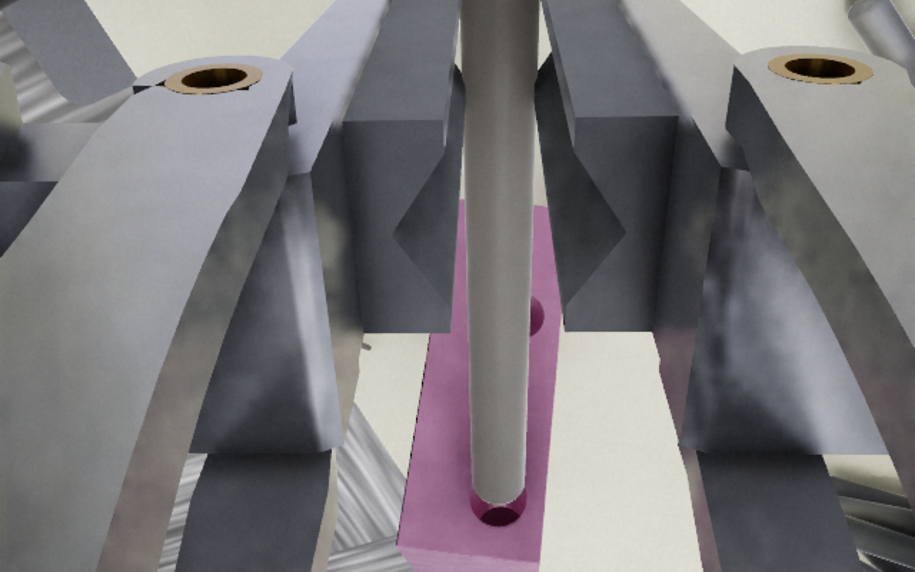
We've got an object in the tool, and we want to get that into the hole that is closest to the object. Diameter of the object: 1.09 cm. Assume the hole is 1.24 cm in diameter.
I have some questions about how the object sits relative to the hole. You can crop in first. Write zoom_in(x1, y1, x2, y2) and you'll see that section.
zoom_in(410, 352, 630, 572)
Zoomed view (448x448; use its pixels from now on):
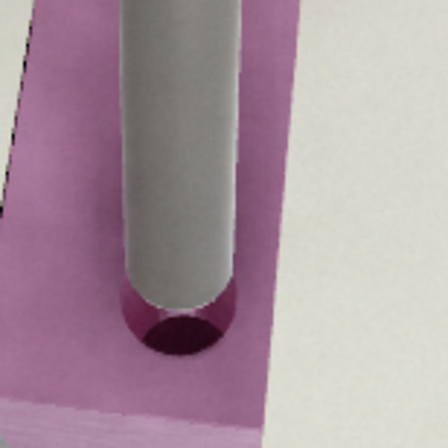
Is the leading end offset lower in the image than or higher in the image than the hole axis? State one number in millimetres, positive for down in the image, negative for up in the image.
-0.6
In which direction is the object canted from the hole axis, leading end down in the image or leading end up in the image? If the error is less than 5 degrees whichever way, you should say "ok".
down
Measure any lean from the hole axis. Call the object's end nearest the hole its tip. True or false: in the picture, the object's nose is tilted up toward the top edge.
False
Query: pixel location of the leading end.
(178, 275)
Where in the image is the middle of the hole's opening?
(178, 296)
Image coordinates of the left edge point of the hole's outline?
(119, 296)
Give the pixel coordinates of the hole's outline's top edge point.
(177, 237)
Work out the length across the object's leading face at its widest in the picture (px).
106 px
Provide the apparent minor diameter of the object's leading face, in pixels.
84 px
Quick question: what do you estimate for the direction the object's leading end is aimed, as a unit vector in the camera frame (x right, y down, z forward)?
[0.03, 0.80, 0.61]
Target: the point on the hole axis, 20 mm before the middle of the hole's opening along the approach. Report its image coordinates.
(174, 249)
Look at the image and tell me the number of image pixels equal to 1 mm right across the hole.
9.4
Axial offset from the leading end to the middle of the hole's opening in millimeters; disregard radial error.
Can't tell exactly from nearly end-on: roughly 0 to 11 mm. A look from the side would help.
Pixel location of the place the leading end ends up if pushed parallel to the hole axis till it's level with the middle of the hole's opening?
(180, 289)
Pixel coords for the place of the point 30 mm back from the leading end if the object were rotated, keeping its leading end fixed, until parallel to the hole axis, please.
(171, 195)
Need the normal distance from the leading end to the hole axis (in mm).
0.7 mm
